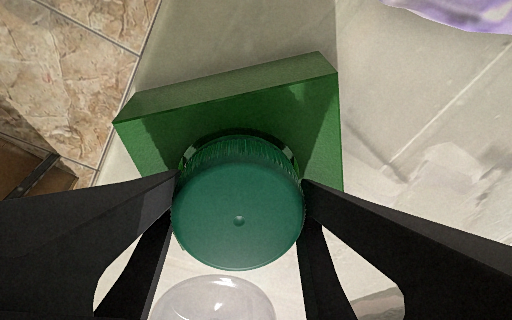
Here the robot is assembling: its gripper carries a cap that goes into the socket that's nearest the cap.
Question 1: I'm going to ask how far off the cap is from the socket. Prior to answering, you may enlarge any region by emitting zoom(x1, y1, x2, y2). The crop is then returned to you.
zoom(110, 30, 370, 290)
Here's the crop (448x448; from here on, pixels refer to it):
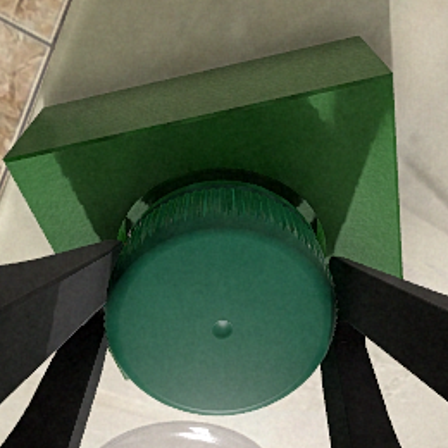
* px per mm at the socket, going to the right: 4.6
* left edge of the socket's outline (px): (116, 260)
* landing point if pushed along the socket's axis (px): (222, 262)

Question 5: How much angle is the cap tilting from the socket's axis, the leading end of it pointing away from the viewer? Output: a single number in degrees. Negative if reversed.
13.4

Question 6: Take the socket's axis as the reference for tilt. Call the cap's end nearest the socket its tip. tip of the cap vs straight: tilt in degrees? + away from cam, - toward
+13.4°

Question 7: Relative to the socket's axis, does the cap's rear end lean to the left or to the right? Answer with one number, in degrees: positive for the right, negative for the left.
1.1
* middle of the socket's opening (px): (222, 260)
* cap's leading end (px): (222, 278)
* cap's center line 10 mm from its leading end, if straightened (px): (222, 312)

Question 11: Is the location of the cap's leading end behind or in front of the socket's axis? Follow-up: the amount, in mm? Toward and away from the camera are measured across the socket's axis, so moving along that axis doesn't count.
0.7 mm behind

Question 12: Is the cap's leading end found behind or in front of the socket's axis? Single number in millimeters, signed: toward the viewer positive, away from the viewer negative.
-0.7
